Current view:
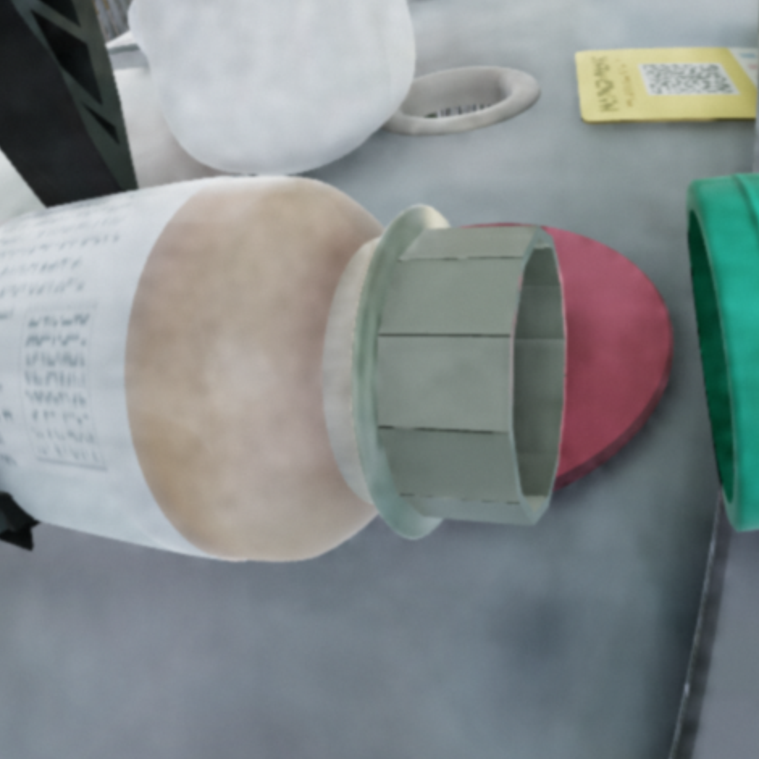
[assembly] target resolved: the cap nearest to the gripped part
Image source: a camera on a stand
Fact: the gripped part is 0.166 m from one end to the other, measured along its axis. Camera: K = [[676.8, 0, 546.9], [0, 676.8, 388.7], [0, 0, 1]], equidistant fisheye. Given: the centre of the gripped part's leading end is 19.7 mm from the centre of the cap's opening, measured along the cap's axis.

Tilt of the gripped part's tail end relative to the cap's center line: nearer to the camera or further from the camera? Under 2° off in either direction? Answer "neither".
neither
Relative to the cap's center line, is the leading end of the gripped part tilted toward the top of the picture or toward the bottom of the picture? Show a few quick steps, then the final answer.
Leading end at (543, 375)
50 mm back along its center line: (202, 367)
If it were straight, that would be at (203, 422)
The difference has a component of 54.0 px toward the top of the picture
At about 6.96 px/mm, that's 54.0 / 6.96 = 7.8 mm
Its tail end leans asin(7.8 / 50) = 9° that way, so its leading end points toward the bottom of the picture
So: Down
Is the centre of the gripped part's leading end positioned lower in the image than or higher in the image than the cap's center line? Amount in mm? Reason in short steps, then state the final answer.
Leading end at (543, 375), cap at (711, 356)
Gap along the axis ≈ 19.7 mm
Pushed straight in, it lands at (711, 353)
Its miss has a component of 3.3 px toward the top of the picture
Scale that way ≈ 8.66 px/mm
Offset = 3.3 / 8.66 = 0.4 mm
So: 0.4 mm higher
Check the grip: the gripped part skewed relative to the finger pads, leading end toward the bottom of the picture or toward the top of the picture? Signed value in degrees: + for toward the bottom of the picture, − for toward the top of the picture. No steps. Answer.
-1
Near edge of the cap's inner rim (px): (725, 355)
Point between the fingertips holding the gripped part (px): (97, 384)
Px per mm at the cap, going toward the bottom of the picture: 8.7
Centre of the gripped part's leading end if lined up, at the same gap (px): (544, 378)
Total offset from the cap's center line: 0.4 mm
